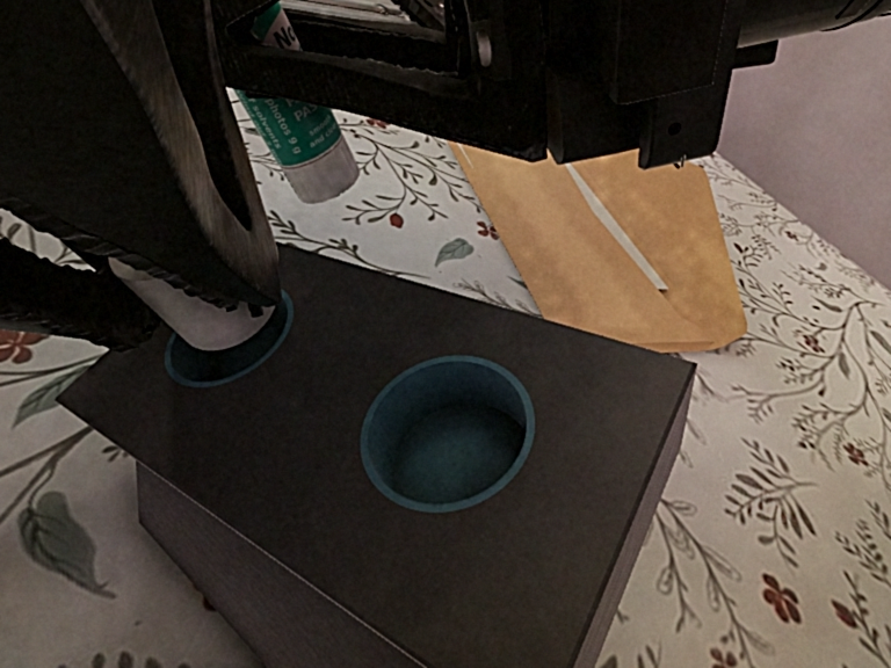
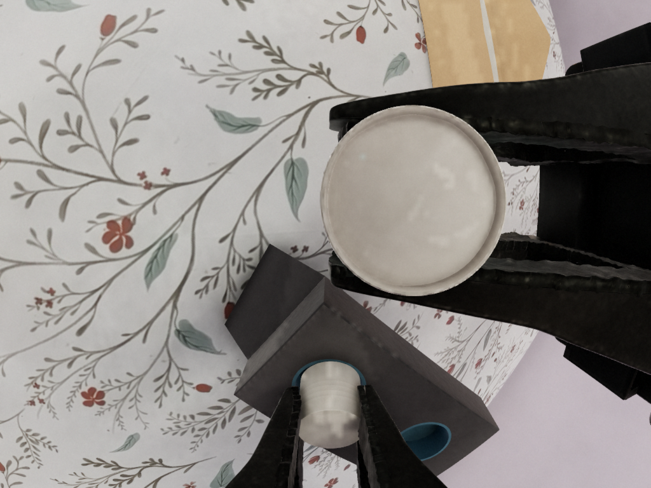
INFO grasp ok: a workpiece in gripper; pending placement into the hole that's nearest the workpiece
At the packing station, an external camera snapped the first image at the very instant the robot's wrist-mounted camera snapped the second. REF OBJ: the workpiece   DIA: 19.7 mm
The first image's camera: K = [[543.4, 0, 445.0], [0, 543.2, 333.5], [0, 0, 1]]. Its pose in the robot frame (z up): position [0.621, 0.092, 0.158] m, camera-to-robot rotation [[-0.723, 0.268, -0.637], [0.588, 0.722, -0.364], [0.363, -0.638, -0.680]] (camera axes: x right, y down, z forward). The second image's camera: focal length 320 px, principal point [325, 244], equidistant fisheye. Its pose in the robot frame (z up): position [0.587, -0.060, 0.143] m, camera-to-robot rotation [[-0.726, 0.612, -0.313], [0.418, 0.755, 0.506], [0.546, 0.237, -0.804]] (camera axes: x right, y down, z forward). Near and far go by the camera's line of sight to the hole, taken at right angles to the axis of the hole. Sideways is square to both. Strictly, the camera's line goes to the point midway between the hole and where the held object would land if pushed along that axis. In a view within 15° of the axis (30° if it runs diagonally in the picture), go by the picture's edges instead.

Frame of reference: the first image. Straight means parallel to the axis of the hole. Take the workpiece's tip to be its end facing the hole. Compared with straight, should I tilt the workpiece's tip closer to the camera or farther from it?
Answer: Closer to the camera.
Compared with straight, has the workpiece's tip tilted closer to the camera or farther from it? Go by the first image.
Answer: Farther from the camera.
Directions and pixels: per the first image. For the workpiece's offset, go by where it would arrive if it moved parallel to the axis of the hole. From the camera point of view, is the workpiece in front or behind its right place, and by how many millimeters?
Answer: Behind, 3.6 mm
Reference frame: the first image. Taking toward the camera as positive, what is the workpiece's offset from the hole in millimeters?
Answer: -3.6 mm
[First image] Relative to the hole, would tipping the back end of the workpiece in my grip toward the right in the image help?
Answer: Yes
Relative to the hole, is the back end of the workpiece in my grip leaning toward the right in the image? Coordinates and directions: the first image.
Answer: No
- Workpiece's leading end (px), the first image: [229, 307]
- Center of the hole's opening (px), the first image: [229, 331]
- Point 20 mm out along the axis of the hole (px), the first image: [166, 252]
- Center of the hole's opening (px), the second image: [328, 389]
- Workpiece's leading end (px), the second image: [330, 382]
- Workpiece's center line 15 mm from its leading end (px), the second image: [330, 417]
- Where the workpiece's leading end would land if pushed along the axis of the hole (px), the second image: [330, 379]
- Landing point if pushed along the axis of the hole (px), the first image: [234, 314]
